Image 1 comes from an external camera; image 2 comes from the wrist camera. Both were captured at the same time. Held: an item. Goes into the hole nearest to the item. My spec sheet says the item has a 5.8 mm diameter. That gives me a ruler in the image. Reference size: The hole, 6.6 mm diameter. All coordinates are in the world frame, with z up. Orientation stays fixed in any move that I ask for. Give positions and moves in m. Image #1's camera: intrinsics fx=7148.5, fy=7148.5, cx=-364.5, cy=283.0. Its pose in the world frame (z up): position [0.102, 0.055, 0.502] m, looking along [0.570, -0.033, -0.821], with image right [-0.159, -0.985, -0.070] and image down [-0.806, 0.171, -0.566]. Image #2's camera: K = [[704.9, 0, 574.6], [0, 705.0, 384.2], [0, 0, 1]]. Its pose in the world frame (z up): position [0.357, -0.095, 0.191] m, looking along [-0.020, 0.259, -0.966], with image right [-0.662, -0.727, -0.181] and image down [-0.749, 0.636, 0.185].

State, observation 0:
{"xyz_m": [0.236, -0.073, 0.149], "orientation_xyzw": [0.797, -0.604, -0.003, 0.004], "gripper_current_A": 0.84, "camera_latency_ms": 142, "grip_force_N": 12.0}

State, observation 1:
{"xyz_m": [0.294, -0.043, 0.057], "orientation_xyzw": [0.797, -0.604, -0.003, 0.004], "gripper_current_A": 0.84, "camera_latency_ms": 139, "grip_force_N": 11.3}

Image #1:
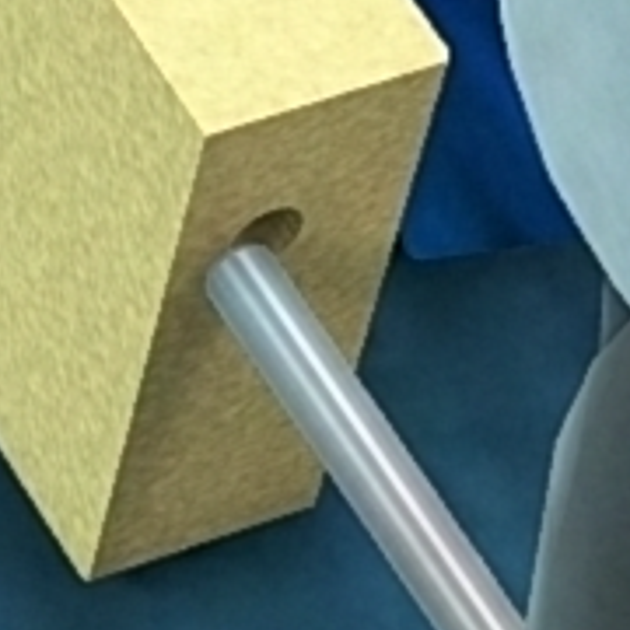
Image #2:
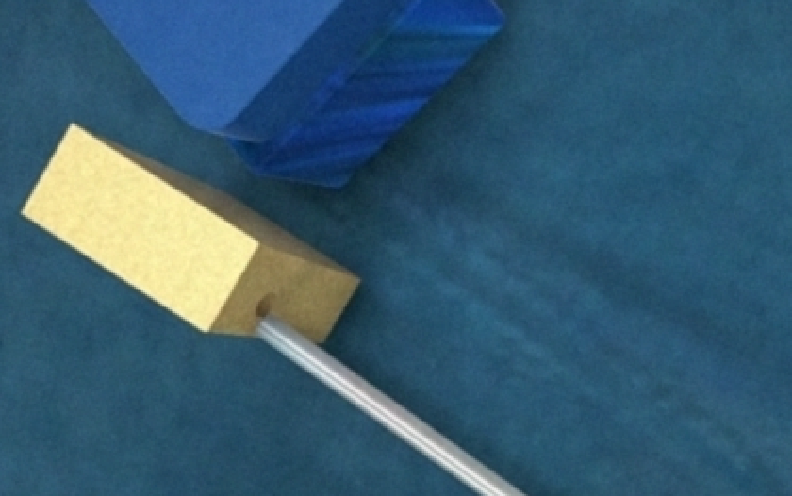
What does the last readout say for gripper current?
0.84 A
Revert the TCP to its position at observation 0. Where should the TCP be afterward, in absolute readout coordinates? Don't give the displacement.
[0.236, -0.073, 0.149]
